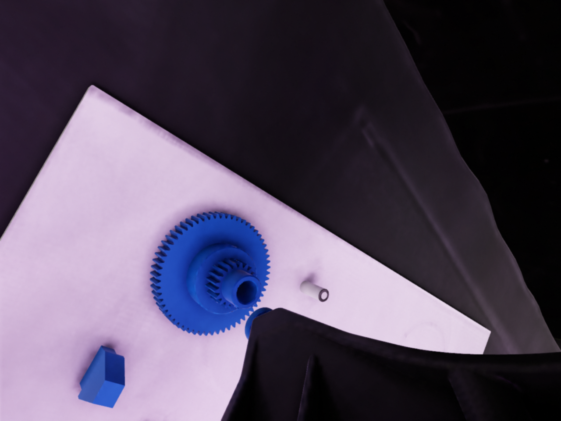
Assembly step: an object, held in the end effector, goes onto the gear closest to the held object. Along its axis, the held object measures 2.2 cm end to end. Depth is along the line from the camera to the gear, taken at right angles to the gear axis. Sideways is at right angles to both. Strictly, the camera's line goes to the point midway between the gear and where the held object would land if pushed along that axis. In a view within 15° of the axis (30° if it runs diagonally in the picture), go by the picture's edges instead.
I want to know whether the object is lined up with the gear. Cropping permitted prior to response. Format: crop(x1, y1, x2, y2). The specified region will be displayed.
crop(200, 260, 330, 390)
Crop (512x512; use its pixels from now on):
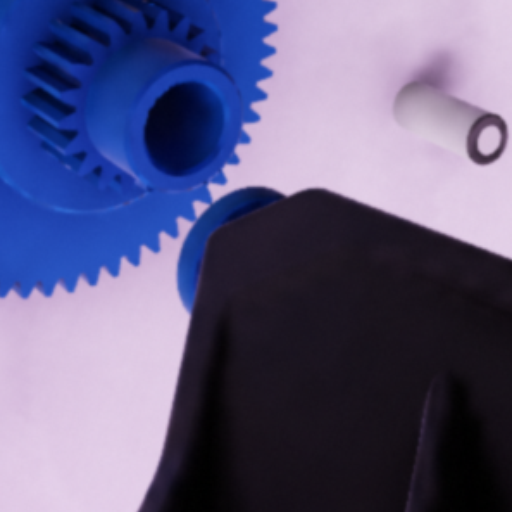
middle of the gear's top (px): [187, 127]
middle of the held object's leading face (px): [240, 257]
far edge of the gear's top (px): [234, 158]
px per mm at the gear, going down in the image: 9.2
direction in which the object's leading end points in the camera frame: [-0.54, -0.14, 0.83]
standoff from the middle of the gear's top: 23.4 mm
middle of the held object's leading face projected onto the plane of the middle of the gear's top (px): [130, 181]
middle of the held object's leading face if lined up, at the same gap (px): [301, 194]
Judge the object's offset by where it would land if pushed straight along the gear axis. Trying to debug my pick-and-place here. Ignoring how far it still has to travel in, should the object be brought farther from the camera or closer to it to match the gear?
Farther
